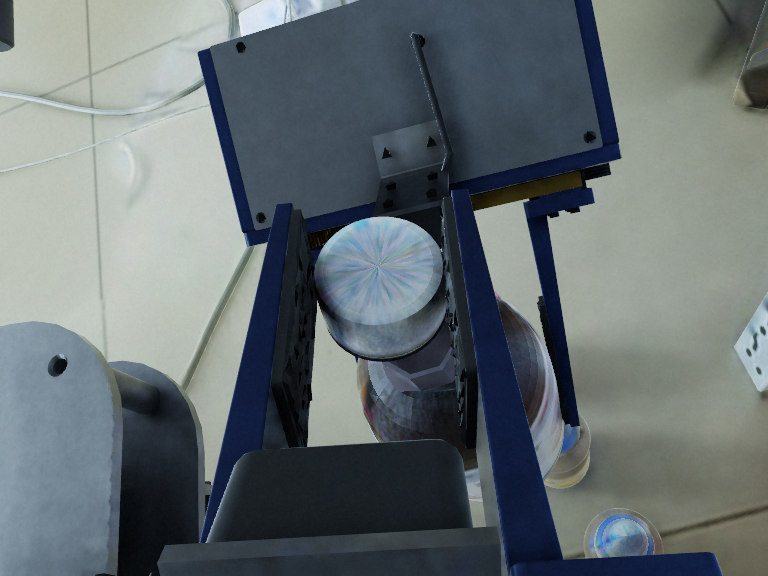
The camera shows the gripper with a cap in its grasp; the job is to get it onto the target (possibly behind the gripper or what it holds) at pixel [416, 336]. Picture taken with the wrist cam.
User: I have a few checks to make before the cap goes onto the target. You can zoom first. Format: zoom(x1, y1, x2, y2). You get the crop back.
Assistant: zoom(240, 150, 520, 430)
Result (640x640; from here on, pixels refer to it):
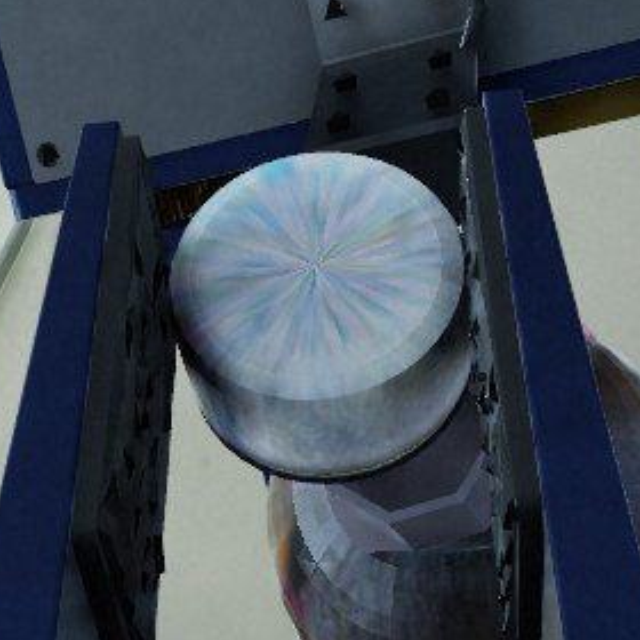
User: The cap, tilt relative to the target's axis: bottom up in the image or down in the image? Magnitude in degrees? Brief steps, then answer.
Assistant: Bottom at (331, 355)
10 mm back along its center line: (322, 308)
If it were straight, that would be at (304, 322)
The difference has a component of 13.4 px up in the image
At about 8.62 px/mm, that's 13.4 / 8.62 = 1.6 mm
Its upper end leans asin(1.6 / 10) = 9° that way, so its bottom points down in the image
=> down, 9°
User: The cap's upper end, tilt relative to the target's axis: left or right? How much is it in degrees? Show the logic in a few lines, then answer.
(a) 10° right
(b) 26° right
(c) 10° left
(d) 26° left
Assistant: Bottom at (331, 355)
10 mm back along its center line: (322, 308)
If it were straight, that would be at (304, 322)
The difference has a component of 16.5 px right
At about 8.99 px/mm, that's 16.5 / 8.99 = 1.8 mm
Its upper end leans asin(1.8 / 10) = 10° that way, so its bottom points left
=> a
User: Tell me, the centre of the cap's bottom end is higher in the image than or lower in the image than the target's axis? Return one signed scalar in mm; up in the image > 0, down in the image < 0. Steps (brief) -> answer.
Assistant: Bottom at (331, 355), target at (404, 425)
Gap along the axis ≈ 33.8 mm
Pushed straight on, it lands at (404, 444)
Its miss has a component of 19.2 px down in the image
Scale that way ≈ 7.22 px/mm
Offset = 19.2 / 7.22 = 2.7 mm
=> -2.7
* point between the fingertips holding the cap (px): (312, 213)
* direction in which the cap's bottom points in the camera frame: [0.10, 0.52, 0.85]
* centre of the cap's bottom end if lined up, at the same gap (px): (331, 333)
